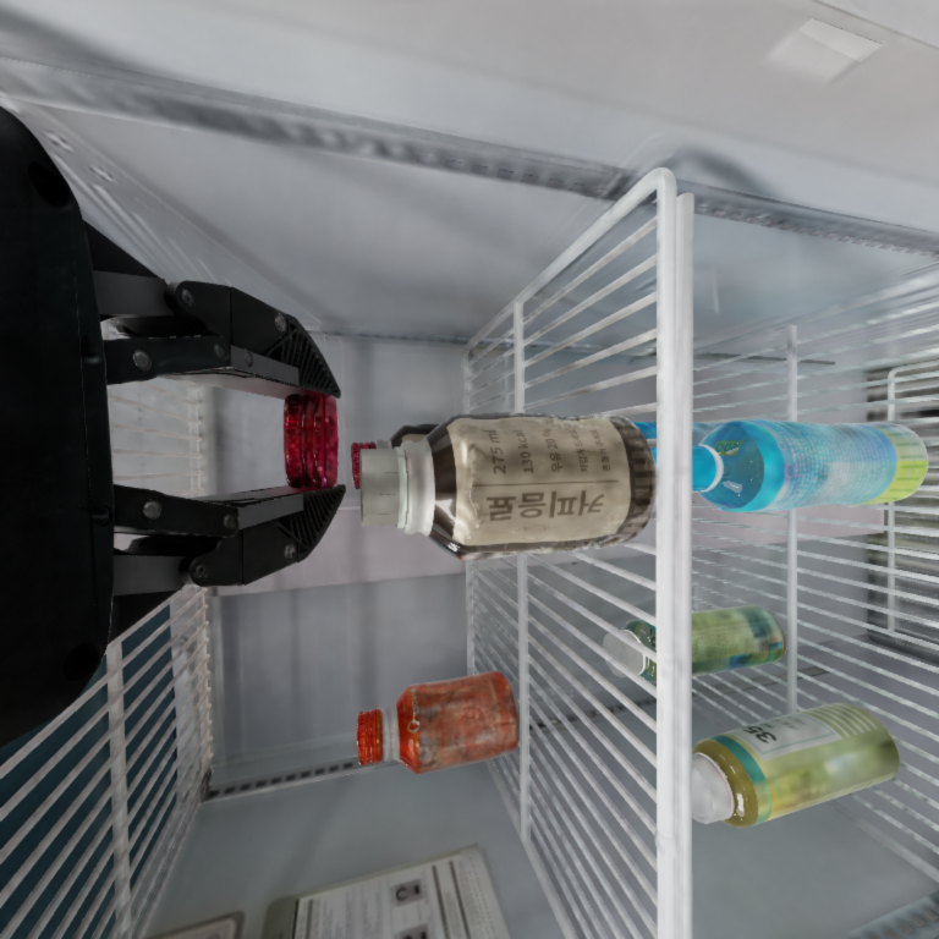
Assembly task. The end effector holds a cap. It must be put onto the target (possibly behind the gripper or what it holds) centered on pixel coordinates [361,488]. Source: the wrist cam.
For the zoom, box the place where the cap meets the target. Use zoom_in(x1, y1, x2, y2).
zoom_in(240, 330, 500, 590)
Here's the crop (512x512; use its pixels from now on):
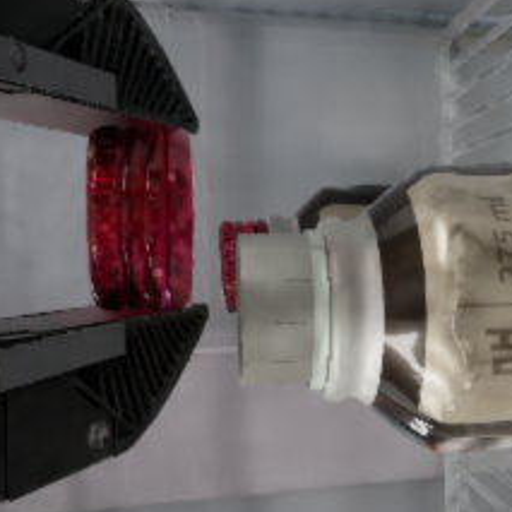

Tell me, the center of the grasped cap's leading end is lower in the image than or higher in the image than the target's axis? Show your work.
Leading end at (190, 219), target at (239, 311)
Gap along the axis ≈ 9.5 mm
Pushed straight on, it lands at (237, 219)
Its miss has a component of 91.6 px toward the top of the picture
Scale that way ≈ 4.65 px/mm
Offset = 91.6 / 4.65 = 19.7 mm
=> higher

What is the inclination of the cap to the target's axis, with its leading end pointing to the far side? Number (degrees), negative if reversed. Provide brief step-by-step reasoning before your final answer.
If it were straight, the cap would be seen about 91° from end-on
It's seen about 87° from end-on
Its tail end leans 91 - 87 = 4° to the near side, so its leading end points to the far side
=> 4
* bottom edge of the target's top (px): (240, 387)
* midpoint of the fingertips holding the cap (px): (150, 219)
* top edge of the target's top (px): (237, 234)
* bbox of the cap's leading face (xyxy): [185, 128, 197, 309]
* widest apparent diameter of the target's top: 153 px
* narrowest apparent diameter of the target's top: 5 px
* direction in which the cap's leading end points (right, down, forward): [0.94, -0.02, 0.35]
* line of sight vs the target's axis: 88°
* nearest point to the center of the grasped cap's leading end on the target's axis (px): (193, 312)
